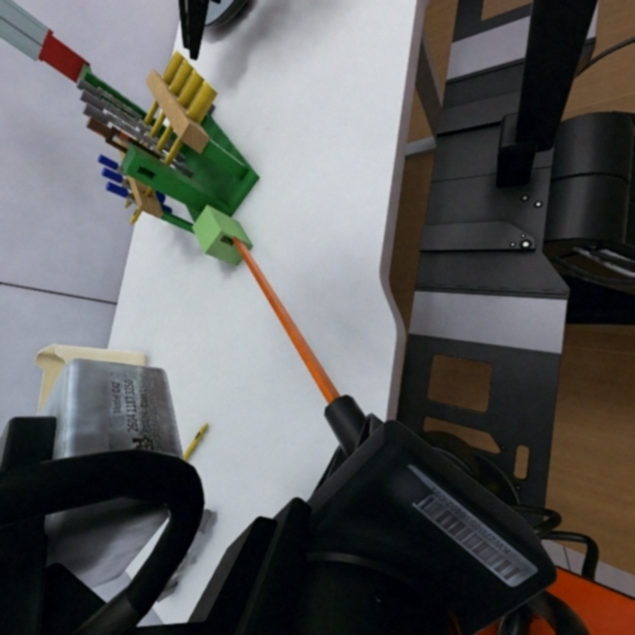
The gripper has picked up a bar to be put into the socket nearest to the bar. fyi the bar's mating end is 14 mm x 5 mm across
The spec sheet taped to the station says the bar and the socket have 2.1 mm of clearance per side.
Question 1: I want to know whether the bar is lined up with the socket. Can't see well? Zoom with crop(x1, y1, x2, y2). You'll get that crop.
crop(180, 190, 280, 290)
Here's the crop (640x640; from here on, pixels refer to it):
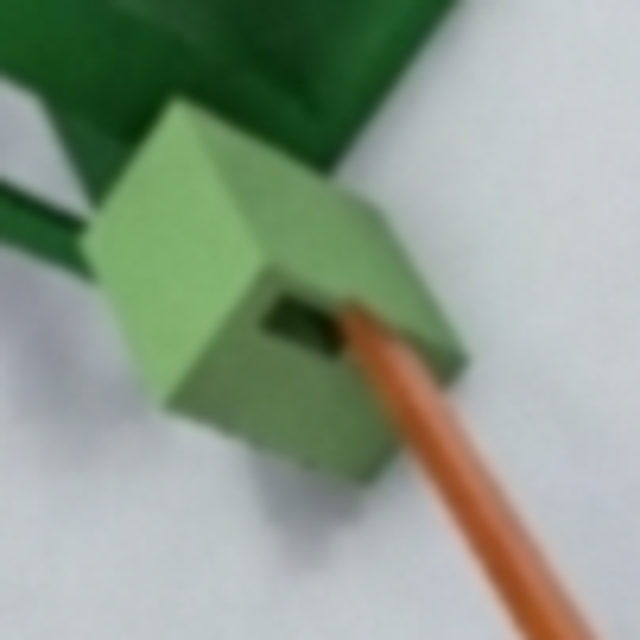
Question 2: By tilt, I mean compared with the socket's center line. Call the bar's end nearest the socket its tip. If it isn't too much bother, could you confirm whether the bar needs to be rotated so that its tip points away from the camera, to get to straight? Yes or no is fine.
No
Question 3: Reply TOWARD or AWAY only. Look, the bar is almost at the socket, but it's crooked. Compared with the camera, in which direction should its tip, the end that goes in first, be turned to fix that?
TOWARD
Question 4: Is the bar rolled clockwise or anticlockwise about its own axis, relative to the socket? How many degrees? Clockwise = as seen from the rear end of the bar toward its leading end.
Clockwise, 8°
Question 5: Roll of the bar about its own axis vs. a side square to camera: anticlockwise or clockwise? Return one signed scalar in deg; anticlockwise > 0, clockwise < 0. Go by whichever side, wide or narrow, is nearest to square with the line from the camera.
+21
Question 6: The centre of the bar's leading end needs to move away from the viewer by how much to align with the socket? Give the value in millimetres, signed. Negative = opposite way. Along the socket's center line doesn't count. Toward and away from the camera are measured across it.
+1
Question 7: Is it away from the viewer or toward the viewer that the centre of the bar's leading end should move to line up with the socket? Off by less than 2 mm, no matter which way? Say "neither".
neither
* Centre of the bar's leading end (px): [357, 305]
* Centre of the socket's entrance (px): [308, 327]
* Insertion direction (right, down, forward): [-0.48, -0.73, 0.48]
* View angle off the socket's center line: 40°
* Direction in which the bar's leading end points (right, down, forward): [-0.44, -0.60, 0.67]
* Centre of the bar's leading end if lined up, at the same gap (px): [311, 331]
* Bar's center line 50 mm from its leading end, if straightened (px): [453, 472]
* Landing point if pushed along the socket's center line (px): [355, 300]
